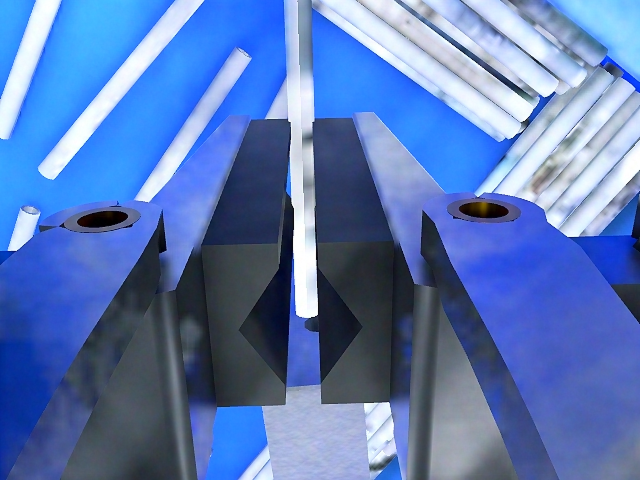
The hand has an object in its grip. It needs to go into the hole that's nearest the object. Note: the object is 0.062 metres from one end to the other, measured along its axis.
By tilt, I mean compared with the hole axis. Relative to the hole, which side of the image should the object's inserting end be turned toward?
Right
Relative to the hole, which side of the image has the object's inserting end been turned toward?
Left
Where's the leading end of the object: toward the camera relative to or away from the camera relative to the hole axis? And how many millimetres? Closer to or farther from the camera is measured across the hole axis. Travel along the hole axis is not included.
0.3 mm toward
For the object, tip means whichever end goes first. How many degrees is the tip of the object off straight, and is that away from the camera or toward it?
2°, toward the camera
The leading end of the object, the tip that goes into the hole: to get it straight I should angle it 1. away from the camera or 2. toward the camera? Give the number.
1
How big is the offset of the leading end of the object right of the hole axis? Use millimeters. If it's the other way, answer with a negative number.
-2.6
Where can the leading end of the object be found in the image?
[307, 312]
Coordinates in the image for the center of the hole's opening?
[321, 323]
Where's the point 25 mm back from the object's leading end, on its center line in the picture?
[303, 197]
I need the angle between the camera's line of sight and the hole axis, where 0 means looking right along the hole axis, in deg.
59
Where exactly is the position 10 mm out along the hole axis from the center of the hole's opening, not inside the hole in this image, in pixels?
[316, 280]
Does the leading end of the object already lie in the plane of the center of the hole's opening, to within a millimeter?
No
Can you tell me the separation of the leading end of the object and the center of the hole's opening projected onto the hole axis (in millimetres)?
3.2
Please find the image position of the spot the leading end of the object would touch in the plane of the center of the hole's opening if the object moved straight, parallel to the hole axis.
[309, 325]
